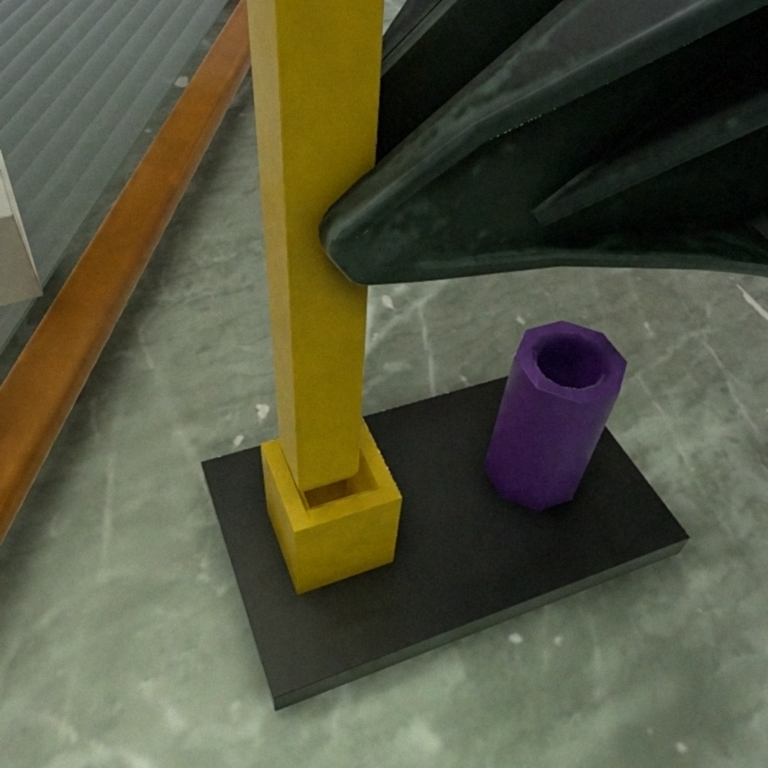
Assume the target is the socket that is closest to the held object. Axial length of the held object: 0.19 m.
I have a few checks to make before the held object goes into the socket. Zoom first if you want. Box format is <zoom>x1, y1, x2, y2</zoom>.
<zoom>180, 350, 510, 680</zoom>
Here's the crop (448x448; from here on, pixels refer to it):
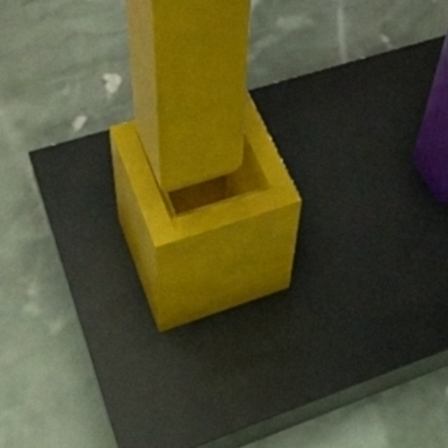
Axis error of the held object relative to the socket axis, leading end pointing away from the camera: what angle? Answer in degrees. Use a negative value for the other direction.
0
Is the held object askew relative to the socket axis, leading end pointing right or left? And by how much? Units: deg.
0 degrees
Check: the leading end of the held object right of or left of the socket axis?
Left
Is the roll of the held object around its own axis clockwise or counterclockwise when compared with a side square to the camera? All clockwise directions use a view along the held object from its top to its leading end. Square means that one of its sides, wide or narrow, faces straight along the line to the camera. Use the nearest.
Counterclockwise
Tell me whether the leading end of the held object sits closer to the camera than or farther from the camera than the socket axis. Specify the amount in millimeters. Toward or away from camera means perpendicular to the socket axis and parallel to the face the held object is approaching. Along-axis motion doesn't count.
Closer, 2 mm
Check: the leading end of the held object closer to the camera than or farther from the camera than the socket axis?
Closer
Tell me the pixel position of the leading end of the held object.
(188, 155)
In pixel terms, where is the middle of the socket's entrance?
(203, 162)
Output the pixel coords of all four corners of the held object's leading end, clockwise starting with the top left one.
(139, 136), (211, 115), (238, 173), (163, 196)
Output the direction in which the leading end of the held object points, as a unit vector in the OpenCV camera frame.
[-0.06, 0.67, 0.74]
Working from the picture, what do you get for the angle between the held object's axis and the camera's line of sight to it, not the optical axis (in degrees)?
36 degrees
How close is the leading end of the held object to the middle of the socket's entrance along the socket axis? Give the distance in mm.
4 mm
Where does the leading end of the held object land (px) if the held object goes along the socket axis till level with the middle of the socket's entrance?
(188, 169)
